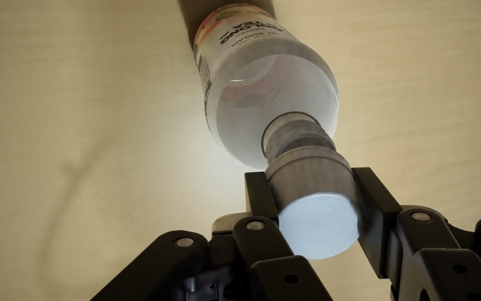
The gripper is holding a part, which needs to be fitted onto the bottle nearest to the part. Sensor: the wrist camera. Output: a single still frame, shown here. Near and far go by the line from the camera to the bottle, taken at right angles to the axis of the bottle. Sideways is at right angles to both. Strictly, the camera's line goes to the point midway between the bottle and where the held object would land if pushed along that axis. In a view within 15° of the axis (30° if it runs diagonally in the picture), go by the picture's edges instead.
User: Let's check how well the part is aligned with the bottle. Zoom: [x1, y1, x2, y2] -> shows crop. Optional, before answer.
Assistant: [220, 80, 380, 240]
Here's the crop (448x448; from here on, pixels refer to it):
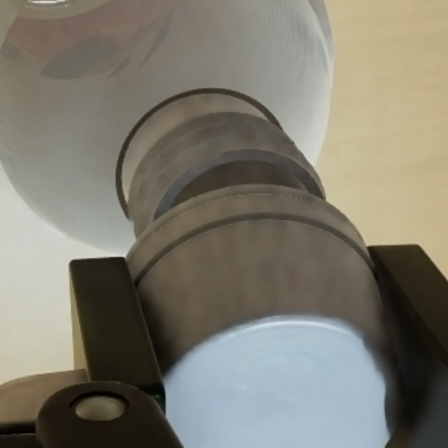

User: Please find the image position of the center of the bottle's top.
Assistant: (239, 233)

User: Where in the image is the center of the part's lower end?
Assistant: (242, 289)

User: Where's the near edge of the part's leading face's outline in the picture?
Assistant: (187, 197)

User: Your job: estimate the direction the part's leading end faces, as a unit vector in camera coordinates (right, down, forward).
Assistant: [-0.05, -0.56, 0.83]

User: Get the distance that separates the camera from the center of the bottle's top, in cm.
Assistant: 18.2 cm

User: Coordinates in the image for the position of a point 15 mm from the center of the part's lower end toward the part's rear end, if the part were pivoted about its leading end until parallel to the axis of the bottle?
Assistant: (275, 351)

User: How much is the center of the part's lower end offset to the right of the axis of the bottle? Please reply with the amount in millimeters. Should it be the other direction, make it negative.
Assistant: -3

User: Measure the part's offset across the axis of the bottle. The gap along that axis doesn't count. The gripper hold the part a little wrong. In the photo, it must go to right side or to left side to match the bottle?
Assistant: Right side

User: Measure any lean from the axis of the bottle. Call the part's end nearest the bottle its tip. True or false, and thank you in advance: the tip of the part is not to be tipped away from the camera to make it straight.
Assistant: False

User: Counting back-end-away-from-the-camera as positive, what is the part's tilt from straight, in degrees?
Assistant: 6 degrees
